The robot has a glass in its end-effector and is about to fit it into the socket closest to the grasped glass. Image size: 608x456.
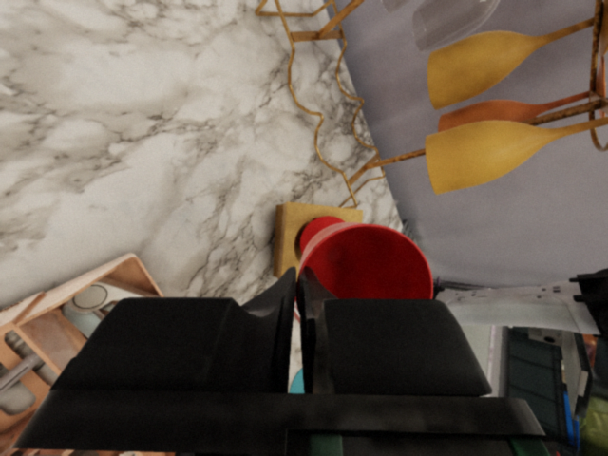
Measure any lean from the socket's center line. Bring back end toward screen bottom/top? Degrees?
Toward screen top, 9°
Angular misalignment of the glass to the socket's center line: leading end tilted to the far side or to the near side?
far side
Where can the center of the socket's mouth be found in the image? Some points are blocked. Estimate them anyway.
(322, 245)
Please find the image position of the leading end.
(327, 243)
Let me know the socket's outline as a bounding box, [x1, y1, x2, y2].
[294, 217, 348, 274]
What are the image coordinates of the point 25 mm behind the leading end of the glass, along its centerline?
(330, 247)
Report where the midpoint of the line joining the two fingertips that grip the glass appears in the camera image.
(300, 265)
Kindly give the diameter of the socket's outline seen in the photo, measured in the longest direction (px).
57
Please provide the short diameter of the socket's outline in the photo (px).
54
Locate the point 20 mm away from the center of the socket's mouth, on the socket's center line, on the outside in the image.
(326, 247)
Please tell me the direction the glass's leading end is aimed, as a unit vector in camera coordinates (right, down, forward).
[-0.03, -0.11, 0.99]
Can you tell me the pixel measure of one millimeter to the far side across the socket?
0.7
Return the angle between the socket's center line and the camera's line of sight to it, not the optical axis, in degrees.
19
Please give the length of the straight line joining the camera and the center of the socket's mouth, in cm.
30.7 cm
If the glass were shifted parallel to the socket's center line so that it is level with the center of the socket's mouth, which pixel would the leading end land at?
(325, 243)
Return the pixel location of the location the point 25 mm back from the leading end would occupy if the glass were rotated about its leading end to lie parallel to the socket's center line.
(334, 245)
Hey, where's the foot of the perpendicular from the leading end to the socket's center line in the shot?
(324, 246)
